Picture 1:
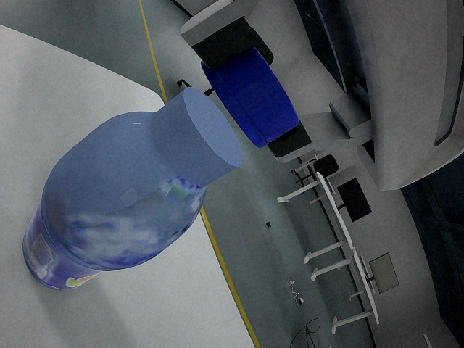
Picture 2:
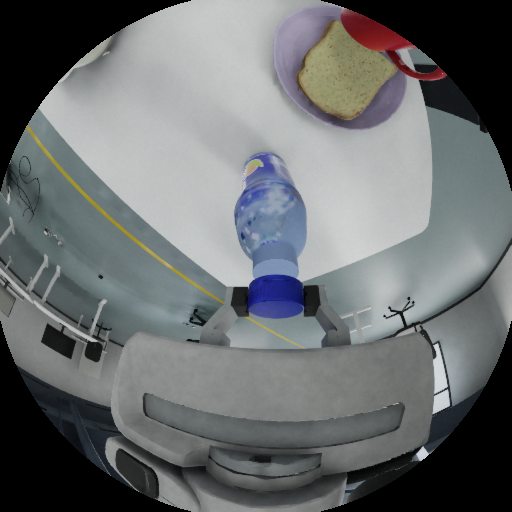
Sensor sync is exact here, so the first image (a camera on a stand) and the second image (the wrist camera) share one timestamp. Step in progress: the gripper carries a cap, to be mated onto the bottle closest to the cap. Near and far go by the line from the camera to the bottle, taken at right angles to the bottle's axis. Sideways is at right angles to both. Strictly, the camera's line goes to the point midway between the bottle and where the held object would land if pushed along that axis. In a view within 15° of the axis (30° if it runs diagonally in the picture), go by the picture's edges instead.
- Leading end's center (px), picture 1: (232, 103)
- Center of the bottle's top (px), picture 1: (216, 124)
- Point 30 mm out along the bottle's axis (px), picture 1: (285, 79)
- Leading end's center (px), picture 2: (276, 288)
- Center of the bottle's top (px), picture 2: (275, 274)
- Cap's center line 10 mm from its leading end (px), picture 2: (276, 300)
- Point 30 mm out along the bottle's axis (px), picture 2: (278, 311)
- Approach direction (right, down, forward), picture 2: [0.00, -0.74, 0.67]
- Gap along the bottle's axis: 8.1 mm
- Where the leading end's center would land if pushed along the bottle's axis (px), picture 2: (275, 279)
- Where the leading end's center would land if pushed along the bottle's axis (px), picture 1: (215, 115)
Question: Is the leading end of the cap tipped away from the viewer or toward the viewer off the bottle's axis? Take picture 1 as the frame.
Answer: Toward
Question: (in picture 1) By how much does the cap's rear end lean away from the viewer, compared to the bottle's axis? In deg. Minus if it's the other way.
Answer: 6
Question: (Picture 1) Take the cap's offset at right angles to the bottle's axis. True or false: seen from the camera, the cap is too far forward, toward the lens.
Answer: False
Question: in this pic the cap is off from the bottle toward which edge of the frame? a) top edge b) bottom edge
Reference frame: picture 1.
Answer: a
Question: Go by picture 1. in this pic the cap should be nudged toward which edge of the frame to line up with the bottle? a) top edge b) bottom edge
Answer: b
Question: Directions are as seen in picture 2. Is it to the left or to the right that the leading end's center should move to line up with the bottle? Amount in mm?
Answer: 0.5 mm right
